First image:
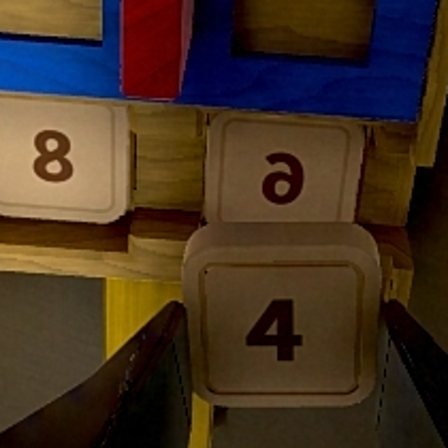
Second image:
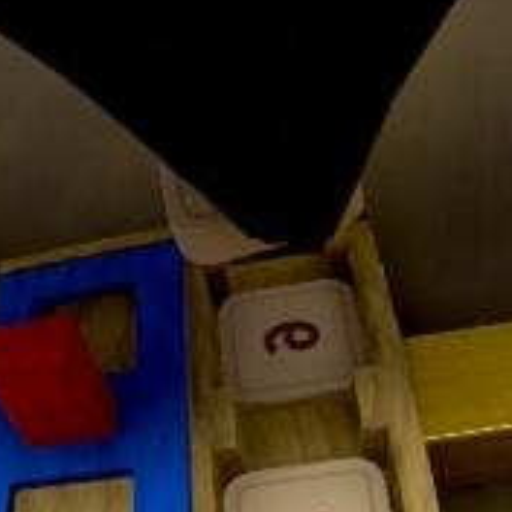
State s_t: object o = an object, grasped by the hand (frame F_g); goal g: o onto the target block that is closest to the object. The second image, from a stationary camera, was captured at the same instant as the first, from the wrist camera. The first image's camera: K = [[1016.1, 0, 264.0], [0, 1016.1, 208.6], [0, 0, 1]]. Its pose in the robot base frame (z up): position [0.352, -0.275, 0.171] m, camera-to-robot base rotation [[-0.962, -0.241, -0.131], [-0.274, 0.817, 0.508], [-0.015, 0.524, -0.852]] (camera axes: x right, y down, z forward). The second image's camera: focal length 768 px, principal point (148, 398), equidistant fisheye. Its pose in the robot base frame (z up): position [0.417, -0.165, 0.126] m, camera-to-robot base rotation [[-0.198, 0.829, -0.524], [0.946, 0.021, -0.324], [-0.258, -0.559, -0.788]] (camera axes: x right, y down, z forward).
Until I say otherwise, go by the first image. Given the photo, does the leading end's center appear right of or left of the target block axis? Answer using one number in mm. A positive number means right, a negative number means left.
0.0

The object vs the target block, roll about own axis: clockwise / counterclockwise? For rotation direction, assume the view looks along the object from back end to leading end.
counterclockwise

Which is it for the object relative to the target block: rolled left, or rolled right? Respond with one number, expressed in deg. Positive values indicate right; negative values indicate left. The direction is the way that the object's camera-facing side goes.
-5

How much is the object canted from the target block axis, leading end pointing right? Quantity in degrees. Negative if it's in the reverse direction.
0

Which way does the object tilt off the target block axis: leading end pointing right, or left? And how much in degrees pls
0 degrees
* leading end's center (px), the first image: (281, 302)
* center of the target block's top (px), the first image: (282, 178)
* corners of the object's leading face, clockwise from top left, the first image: (183, 220), (378, 219), (372, 377), (193, 378)
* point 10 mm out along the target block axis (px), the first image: (282, 206)
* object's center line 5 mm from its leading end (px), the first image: (281, 321)
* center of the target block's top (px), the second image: (290, 337)
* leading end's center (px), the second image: (260, 188)
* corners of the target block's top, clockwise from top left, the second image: (214, 295), (351, 273), (376, 386), (222, 409)
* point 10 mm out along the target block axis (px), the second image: (284, 303)
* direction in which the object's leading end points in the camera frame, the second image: [0.32, 0.54, 0.78]
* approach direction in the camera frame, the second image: [0.26, 0.56, 0.79]
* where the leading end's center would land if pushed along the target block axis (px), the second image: (290, 337)
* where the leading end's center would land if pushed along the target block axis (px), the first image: (282, 177)

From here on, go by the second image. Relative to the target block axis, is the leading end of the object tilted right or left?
right

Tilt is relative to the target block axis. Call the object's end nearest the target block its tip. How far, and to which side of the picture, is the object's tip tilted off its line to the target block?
4° to the right
